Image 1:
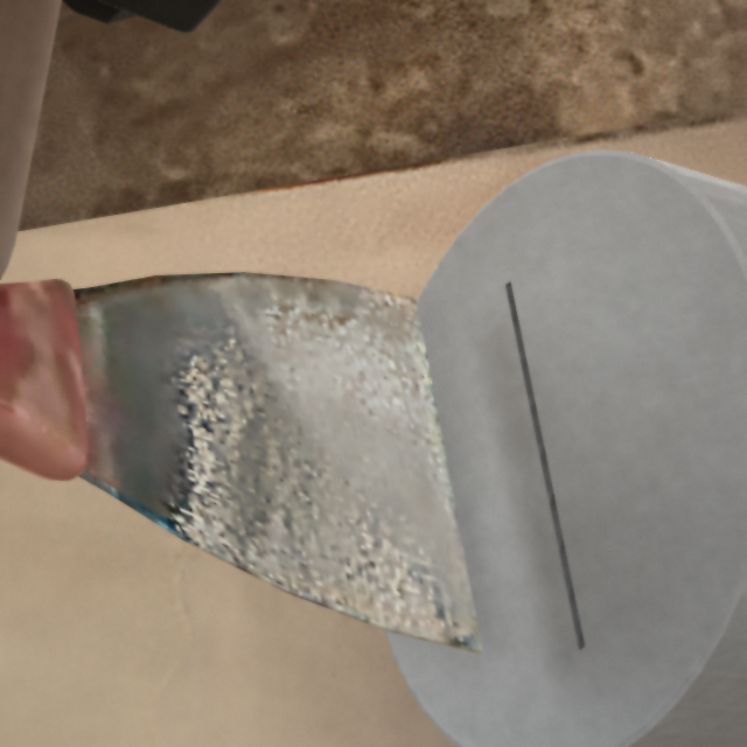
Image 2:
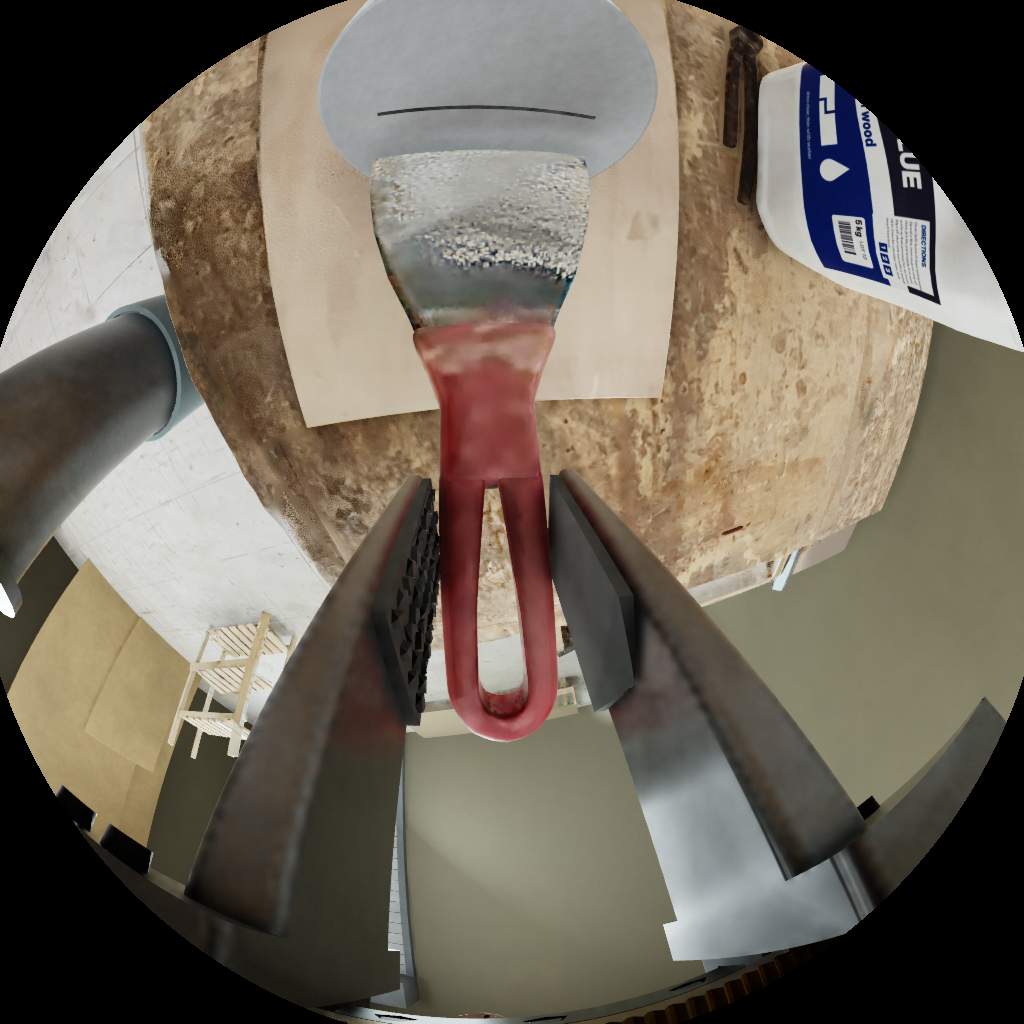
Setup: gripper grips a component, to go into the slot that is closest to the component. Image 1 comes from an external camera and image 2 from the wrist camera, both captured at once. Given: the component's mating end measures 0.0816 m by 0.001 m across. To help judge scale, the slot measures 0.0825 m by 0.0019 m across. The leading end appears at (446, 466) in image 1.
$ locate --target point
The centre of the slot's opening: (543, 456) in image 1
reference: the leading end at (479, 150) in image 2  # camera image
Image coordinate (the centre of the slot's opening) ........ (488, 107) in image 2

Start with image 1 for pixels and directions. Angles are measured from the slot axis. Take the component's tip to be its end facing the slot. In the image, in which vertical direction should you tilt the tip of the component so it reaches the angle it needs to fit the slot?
Up
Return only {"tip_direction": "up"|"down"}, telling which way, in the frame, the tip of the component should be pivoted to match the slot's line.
{"tip_direction": "up"}
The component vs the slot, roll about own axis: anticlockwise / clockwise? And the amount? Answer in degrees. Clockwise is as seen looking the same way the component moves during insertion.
1° anticlockwise
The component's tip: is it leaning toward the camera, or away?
away
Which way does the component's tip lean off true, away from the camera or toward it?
Away
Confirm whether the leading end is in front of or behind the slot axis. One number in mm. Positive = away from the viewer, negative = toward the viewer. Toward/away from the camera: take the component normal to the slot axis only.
13.2
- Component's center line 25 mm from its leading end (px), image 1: (348, 444)
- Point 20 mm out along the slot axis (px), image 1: (463, 442)
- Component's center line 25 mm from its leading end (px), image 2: (480, 186)
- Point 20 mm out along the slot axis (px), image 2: (489, 132)
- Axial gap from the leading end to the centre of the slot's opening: 13.8 mm
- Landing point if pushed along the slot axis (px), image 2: (479, 132)
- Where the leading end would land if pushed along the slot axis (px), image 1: (499, 475)
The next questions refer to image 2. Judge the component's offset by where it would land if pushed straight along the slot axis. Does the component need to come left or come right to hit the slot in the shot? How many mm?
Right, 3.5 mm
